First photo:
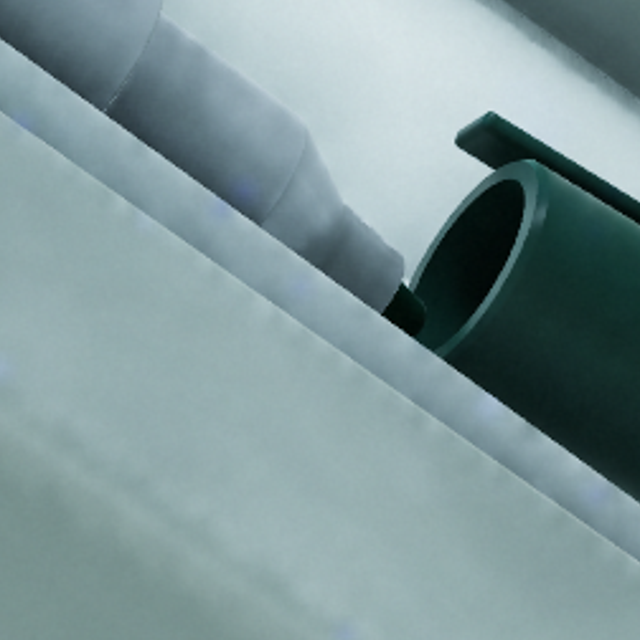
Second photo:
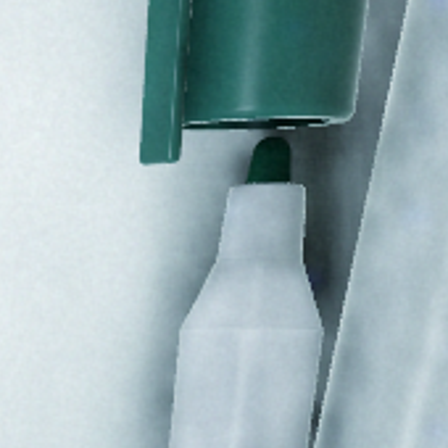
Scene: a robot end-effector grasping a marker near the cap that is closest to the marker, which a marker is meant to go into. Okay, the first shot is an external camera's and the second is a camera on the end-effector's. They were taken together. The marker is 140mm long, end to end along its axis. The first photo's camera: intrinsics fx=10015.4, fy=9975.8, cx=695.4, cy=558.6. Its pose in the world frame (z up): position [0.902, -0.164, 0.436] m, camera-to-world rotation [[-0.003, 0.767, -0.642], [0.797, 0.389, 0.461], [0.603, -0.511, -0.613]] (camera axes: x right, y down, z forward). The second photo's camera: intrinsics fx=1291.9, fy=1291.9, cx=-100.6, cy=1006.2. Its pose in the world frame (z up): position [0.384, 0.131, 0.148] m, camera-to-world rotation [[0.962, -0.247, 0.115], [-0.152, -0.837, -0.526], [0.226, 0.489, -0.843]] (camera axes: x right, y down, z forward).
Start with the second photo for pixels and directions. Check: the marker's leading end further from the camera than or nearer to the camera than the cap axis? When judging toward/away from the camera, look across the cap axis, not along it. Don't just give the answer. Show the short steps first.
The second photo: leading end at (273, 136), cap at (251, 124)
The first photo: leading end at (418, 329), cap at (464, 267)
Let g be the gap along the axis, d the offset away from the second photo's camera, and s the offset to the right in the second photo
s ≈ 2.1 mm
In the second photo it looks 1.0 mm out along the axis: 1.0 g + 0.05 d = 1.0
In the first photo it looks 5.3 mm across the axis (down is positive): 0.97 d + 0.25 s = 5.3
Solving: g = 0.8 mm, d = 4.9 mm
=> further
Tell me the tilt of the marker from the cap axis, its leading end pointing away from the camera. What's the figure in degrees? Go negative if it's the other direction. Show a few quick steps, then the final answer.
If it were straight, the marker would be seen about 87° from end-on
It's seen about 82° from end-on
Its back end leans 87 - 82 = 5° nearer to the camera, so its leading end points further from the camera
=> +5
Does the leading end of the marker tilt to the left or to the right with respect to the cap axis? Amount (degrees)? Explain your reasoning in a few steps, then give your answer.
Leading end at (273, 136)
20 mm back along its center line: (245, 375)
If it were straight, that would be at (249, 374)
The difference has a component of 3.5 px to the left
At about 10.24 px/mm, that's 3.5 / 10.24 = 0.3 mm
Its back end leans asin(0.3 / 20) = 1° that way, so its leading end points to the right
=> 1° right
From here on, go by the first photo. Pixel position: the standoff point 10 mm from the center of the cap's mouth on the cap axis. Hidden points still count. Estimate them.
(345, 195)
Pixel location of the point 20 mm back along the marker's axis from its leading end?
(195, 163)
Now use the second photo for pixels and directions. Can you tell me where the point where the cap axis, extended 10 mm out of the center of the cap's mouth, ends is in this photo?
(239, 253)
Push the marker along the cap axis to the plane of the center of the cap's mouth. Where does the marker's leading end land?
(274, 126)
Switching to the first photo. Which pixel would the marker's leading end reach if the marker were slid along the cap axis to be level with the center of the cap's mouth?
(427, 335)
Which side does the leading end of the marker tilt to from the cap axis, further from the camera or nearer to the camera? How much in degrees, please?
0°
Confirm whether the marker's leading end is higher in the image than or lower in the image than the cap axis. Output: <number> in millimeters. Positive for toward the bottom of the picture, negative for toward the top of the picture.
+5.3
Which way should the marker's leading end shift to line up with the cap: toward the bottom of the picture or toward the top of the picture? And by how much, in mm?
5.3 mm up
